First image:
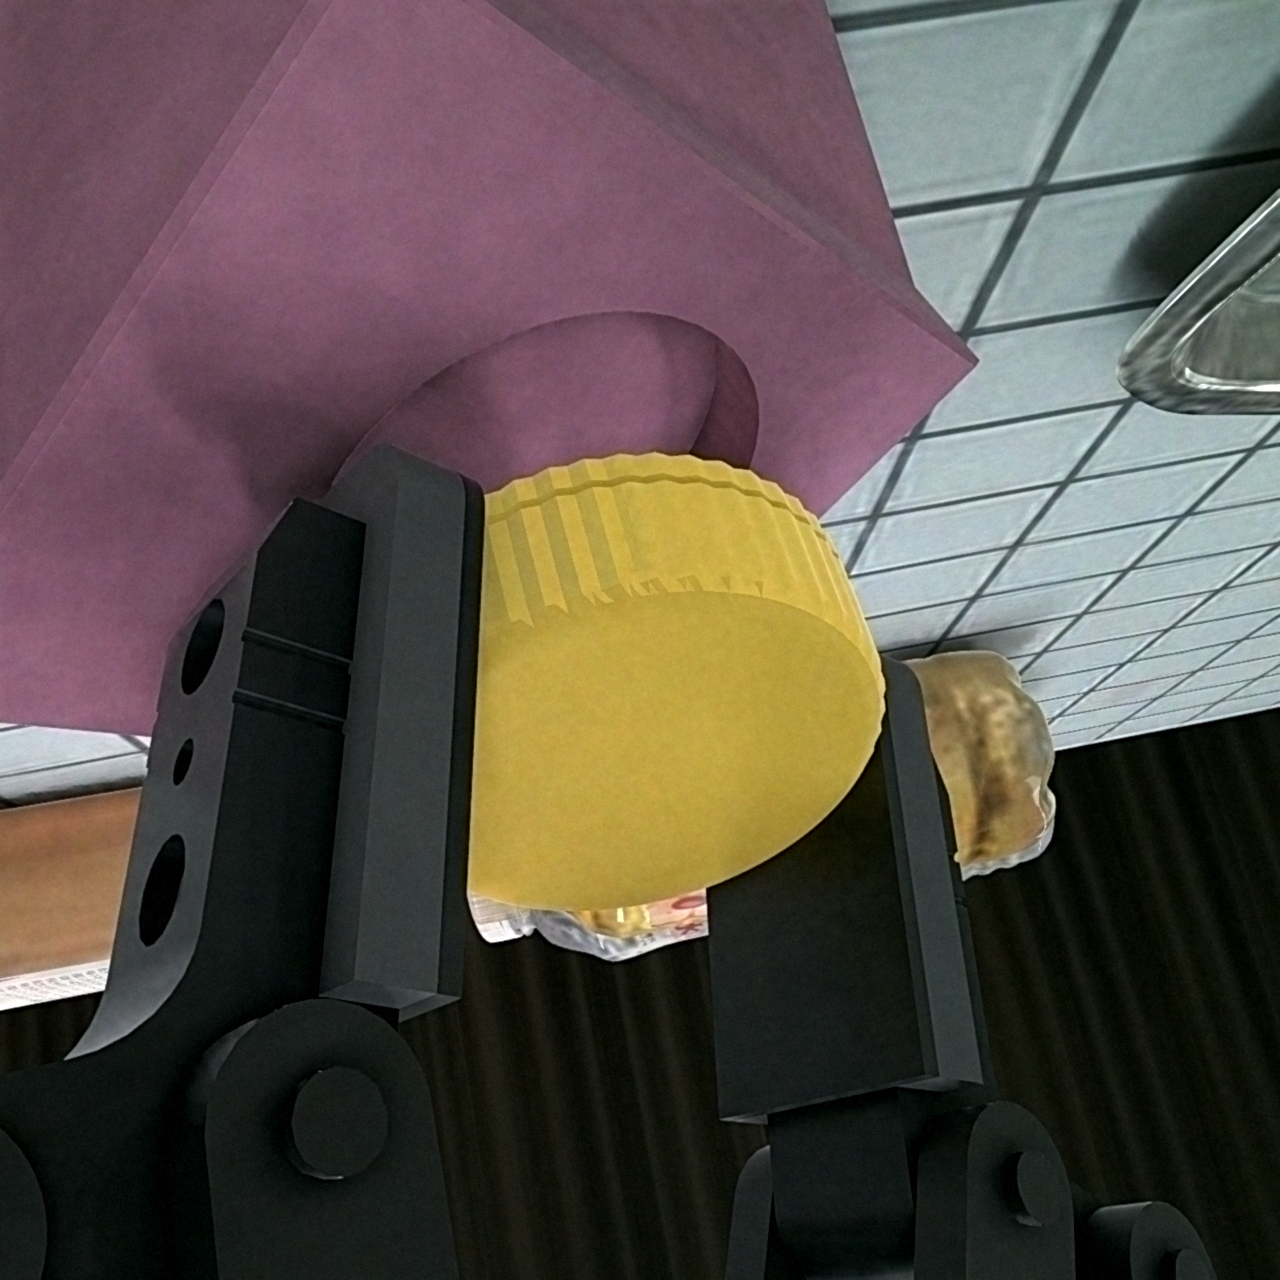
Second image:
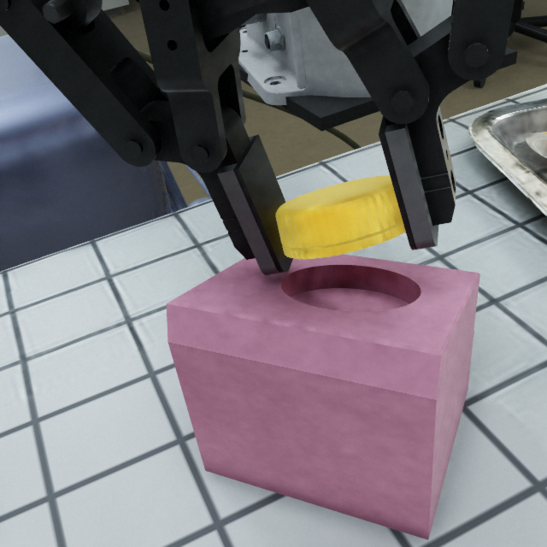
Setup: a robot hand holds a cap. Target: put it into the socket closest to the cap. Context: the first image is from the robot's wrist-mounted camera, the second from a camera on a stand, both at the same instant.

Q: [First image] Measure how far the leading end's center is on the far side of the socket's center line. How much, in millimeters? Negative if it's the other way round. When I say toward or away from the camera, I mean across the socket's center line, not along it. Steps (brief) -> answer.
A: The first image: leading end at [609, 645], socket at [547, 508]
The second image: leading end at [348, 237], socket at [350, 285]
Let g be the gap along the axis, d the offset away from the first image's camera, and s the offset to the right in the first image
s ≈ -1.1 mm
In the first image it looks 12.2 mm out along the axis: 0.8 g + 0.6 d = 12.2
In the second image it looks 14.5 mm out along the axis: 0.94 g - 0.24 d + 0.23 s = 14.5
Solving: g = 15.6 mm, d = -0.4 mm
Answer: -0.4
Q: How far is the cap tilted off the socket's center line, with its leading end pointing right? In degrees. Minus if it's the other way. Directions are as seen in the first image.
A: 10
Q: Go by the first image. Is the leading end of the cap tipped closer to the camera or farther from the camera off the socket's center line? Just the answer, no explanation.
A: farther
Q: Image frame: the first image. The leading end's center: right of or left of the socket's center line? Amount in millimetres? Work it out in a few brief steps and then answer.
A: Leading end at [609, 645], socket at [547, 508]
Gap along the axis ≈ 15.5 mm
Pushed straight in, it lands at [534, 512]
Its miss has a component of 13.0 px left
Scale that way ≈ 11.36 px/mm
Offset = 13.0 / 11.36 = 1.1 mm
Answer: left, 1.1 mm
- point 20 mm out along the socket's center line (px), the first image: [646, 682]
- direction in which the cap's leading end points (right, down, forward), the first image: [-0.21, -0.71, 0.67]
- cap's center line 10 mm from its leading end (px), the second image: [340, 204]
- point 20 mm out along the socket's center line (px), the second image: [353, 222]
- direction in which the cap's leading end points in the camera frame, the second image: [0.26, 0.94, 0.23]
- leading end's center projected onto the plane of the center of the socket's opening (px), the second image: [346, 286]
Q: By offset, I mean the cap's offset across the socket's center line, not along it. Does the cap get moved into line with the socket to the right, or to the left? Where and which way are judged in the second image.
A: right
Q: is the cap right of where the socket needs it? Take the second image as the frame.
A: no
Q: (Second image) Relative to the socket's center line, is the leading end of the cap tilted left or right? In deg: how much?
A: right, 16 degrees
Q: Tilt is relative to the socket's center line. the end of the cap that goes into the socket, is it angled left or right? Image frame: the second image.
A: right
